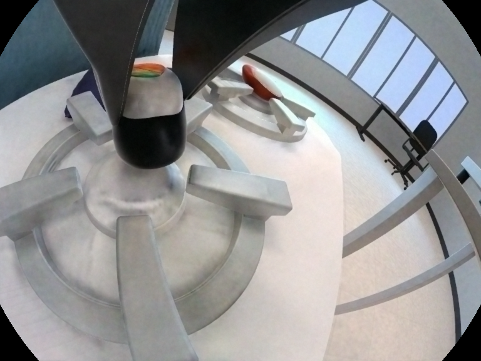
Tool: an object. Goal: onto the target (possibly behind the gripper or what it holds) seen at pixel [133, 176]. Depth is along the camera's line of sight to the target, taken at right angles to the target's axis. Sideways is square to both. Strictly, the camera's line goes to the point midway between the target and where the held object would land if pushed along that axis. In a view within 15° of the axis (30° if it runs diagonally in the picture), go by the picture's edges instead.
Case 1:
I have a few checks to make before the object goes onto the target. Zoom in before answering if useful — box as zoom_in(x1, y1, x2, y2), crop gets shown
zoom_in(0, 10, 250, 260)
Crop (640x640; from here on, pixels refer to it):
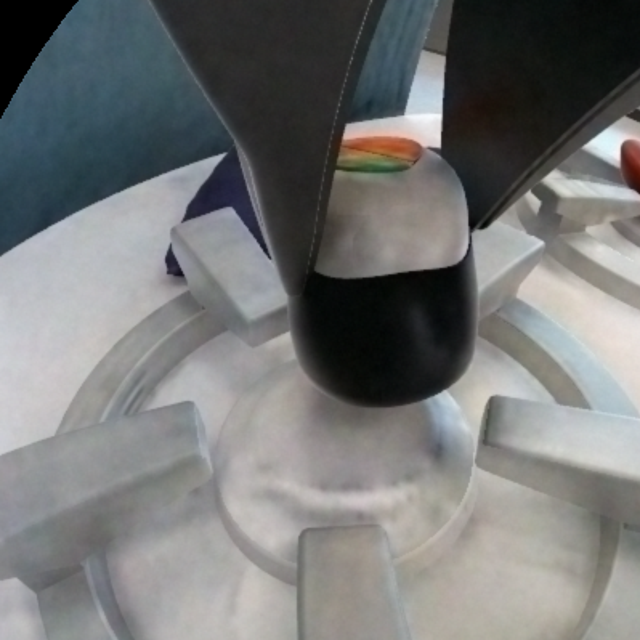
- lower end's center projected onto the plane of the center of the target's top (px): [378, 393]
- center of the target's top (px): [341, 426]
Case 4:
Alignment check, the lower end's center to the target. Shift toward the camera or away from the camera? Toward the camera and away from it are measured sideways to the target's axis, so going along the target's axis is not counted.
toward
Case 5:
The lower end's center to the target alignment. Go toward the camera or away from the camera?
toward
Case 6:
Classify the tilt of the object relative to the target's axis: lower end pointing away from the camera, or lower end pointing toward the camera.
toward
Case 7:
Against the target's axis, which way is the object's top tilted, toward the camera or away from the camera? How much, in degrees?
4° away
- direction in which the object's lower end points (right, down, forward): [-0.30, 0.67, 0.68]
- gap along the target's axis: 13.2 mm
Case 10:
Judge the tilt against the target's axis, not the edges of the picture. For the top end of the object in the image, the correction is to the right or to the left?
right
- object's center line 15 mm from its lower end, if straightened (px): [390, 256]
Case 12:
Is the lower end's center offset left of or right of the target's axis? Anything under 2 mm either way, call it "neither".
right
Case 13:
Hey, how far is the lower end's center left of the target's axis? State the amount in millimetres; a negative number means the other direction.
-6.6
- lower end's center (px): [381, 337]
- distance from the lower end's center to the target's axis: 9.9 mm
